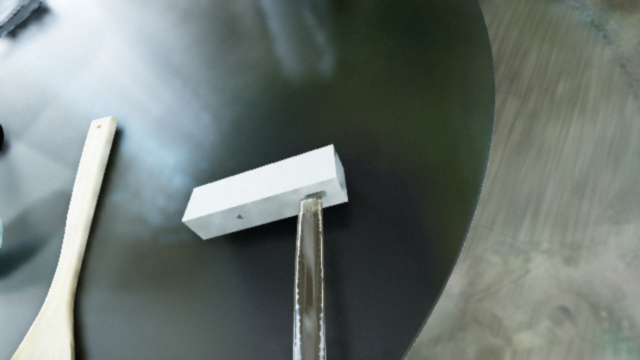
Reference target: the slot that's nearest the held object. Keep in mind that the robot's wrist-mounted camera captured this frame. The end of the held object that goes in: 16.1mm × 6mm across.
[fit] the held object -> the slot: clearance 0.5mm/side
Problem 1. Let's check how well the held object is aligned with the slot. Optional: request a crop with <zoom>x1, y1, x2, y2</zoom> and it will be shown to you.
<zoom>280, 190, 380, 290</zoom>
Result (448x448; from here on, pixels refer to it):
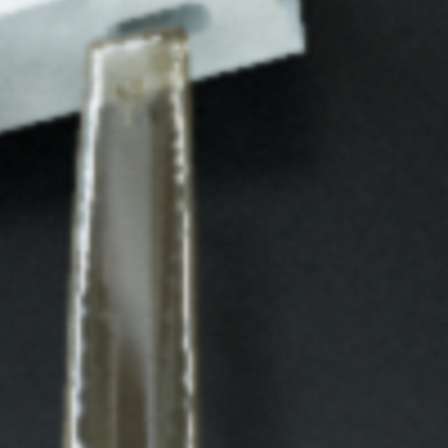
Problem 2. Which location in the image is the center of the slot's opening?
(159, 27)
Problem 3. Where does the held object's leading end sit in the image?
(137, 40)
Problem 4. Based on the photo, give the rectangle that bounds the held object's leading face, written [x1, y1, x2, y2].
[87, 20, 187, 59]
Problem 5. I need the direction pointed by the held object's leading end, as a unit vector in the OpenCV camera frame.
[-0.02, -0.62, 0.78]
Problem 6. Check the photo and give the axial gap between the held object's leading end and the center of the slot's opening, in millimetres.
4.7
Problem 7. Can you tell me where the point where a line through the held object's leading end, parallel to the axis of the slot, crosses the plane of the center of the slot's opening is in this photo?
(137, 17)
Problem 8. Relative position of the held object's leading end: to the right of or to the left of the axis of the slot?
Left
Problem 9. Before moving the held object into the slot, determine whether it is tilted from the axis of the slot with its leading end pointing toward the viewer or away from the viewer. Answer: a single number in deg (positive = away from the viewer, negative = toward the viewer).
6
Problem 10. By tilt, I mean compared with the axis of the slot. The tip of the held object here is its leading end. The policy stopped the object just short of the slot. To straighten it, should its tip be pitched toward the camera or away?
Its tip should be pitched toward the camera.
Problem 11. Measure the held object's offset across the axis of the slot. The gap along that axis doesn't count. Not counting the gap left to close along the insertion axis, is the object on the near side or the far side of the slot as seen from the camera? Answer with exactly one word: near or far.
near
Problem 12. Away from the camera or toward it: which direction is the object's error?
Toward the camera.
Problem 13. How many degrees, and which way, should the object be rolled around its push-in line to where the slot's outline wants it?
8° counterclockwise.
